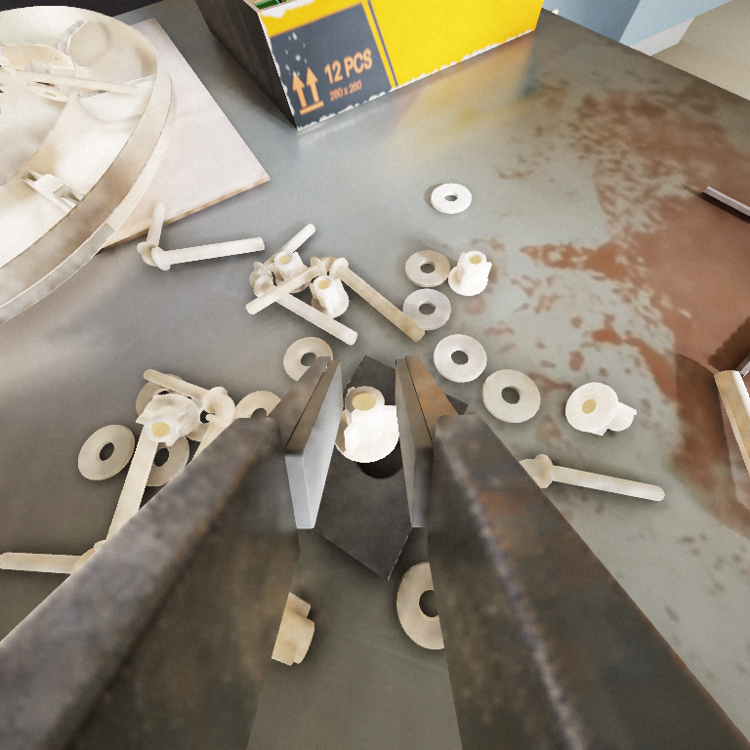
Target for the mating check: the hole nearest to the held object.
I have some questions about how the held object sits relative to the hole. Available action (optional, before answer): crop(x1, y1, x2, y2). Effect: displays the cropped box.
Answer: crop(280, 390, 420, 530)
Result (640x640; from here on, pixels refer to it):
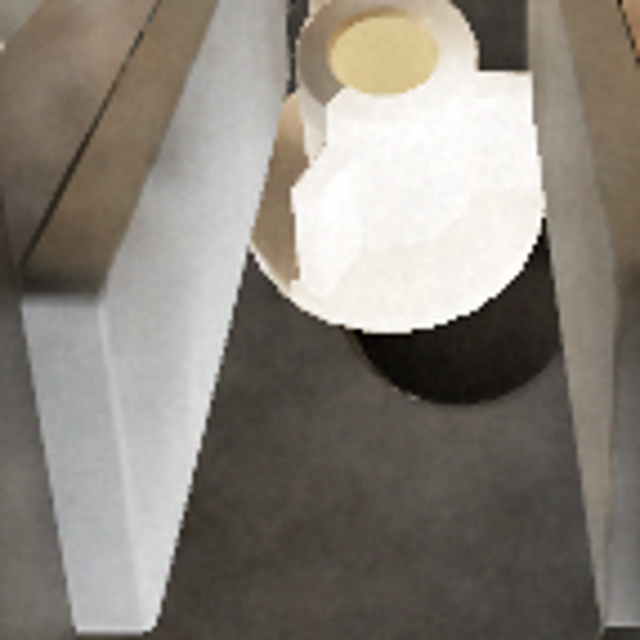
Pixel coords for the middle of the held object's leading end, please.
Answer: [393, 193]
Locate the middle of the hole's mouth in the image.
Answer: [454, 272]
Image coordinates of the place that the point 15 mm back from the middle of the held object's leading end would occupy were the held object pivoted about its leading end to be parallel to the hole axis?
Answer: [371, 155]
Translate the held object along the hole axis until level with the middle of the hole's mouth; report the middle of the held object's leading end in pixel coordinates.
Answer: [420, 238]
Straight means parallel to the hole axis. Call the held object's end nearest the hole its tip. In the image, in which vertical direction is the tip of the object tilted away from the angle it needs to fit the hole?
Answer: Down
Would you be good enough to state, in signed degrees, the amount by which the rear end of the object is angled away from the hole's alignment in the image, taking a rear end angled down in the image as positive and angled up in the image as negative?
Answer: -22°
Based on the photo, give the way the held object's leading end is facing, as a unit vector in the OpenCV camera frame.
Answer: [0.01, 0.69, 0.72]
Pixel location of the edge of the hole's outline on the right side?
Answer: [581, 271]
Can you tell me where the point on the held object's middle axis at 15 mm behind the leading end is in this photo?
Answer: [387, 80]
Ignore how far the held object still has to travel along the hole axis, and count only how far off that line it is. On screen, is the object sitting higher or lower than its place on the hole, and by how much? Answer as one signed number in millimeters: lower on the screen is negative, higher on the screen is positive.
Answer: +3.4 mm
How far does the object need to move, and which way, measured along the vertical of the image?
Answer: 3.4 mm toward the bottom
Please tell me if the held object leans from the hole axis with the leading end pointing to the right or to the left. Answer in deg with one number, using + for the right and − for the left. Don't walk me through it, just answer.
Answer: -3
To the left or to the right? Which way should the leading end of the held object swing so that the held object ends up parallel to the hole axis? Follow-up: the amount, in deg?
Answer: right, 3°
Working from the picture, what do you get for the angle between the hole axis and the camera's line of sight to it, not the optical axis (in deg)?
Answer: 7°
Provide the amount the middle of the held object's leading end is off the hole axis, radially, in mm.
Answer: 4.8 mm
